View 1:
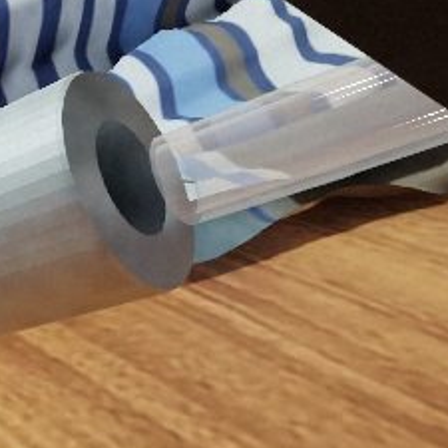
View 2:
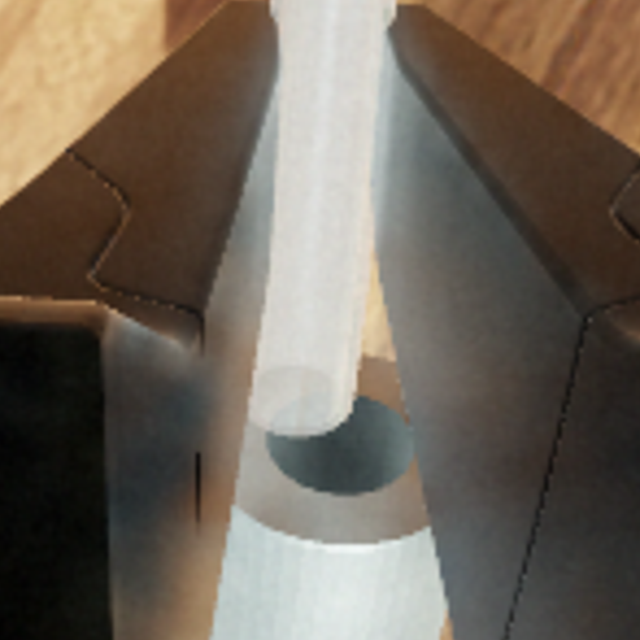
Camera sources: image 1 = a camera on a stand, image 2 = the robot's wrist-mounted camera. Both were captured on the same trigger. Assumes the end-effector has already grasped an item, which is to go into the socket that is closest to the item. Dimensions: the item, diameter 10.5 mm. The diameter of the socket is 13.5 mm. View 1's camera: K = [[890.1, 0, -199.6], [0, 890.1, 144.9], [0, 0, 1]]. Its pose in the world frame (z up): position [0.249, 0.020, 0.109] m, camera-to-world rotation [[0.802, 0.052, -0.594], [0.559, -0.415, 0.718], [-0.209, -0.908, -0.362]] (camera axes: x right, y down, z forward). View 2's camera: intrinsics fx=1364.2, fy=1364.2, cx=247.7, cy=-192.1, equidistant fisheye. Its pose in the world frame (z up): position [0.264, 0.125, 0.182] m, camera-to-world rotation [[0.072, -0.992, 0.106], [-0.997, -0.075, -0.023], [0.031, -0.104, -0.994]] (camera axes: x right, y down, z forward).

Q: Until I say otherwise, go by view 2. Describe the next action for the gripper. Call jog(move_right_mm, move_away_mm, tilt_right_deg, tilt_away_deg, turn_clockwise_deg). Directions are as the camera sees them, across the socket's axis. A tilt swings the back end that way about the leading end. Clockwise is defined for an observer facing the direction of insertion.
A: jog(4.6, -3.0, 0, 0, 0)
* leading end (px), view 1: (176, 180)
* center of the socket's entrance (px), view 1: (131, 176)
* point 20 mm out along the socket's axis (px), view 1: (320, 108)
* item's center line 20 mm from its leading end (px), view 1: (367, 112)
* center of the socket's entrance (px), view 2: (340, 441)
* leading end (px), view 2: (295, 396)
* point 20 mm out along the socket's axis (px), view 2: (363, 276)
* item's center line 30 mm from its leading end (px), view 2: (322, 129)
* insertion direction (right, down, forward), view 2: [-0.06, 0.94, 0.33]
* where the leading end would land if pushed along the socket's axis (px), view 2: (293, 413)
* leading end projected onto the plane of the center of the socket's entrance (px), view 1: (157, 186)
